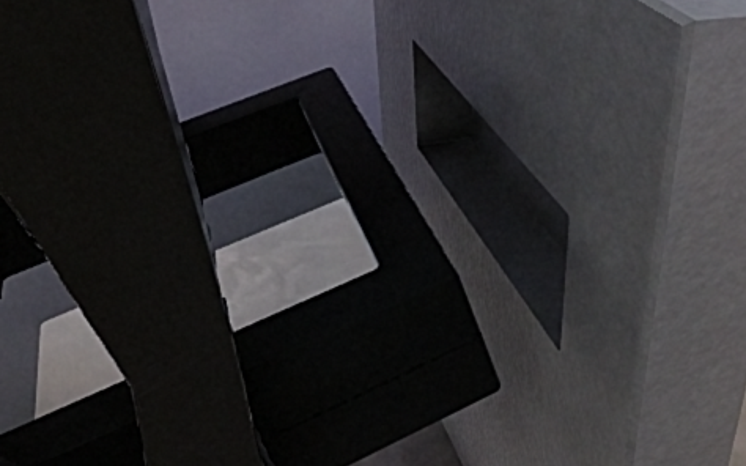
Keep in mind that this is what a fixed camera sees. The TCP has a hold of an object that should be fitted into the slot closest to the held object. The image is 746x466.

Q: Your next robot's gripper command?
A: Tilt the object's back end 14.4° up in the image and 8.4° towards the camera, pivoting on its leading end. Move the object 3.3 mm up in the image and 2.9 mm away from the camera. Then push it straight in.
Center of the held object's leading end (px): x=406, y=204
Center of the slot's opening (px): x=475, y=173
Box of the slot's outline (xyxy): [412, 38, 569, 353]
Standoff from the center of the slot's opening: 12.9 mm
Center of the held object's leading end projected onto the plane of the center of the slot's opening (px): x=484, y=192
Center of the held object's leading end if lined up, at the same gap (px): x=398, y=184
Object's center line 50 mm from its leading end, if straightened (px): x=30, y=263
